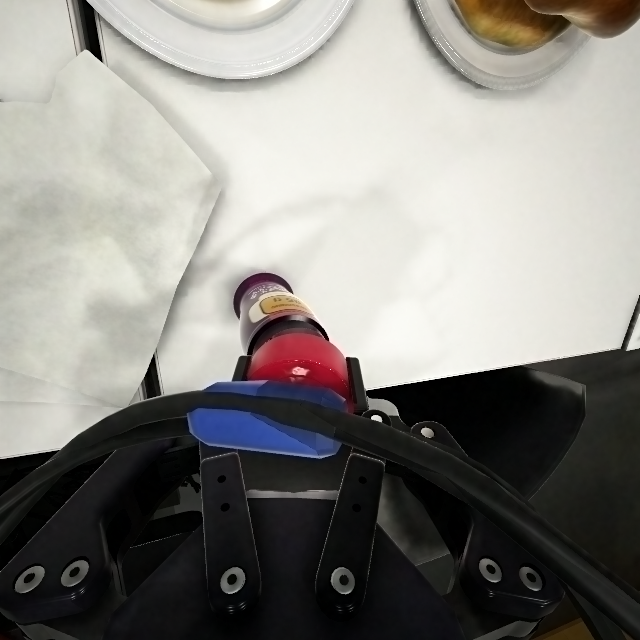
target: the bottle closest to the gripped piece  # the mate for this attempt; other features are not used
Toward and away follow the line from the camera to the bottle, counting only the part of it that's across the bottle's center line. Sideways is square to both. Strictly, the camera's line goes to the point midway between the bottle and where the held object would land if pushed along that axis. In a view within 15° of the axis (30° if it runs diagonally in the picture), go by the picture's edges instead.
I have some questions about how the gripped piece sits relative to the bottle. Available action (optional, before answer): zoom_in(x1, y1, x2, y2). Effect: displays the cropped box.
zoom_in(190, 300, 350, 460)
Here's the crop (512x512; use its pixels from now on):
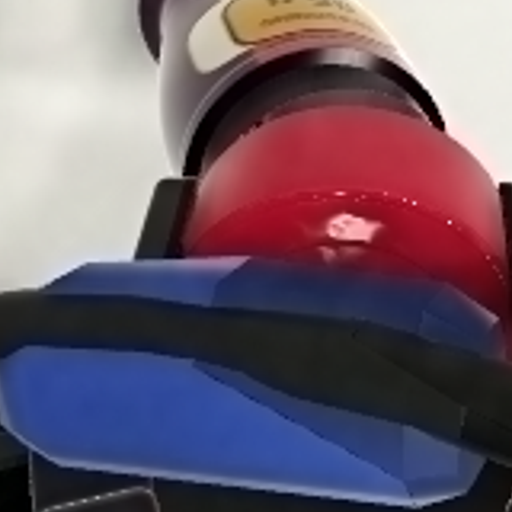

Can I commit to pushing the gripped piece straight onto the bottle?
Not yet. Swing the gripped piece's back end 19° right and 2° toward the camera, pivoting on its leading end. Then guide it straight on.
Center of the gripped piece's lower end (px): (350, 236)
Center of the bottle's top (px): (335, 206)
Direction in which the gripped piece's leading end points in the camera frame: [-0.01, -0.51, 0.86]
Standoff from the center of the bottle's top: 10.0 mm
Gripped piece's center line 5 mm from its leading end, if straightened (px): (358, 253)
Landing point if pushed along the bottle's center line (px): (335, 206)
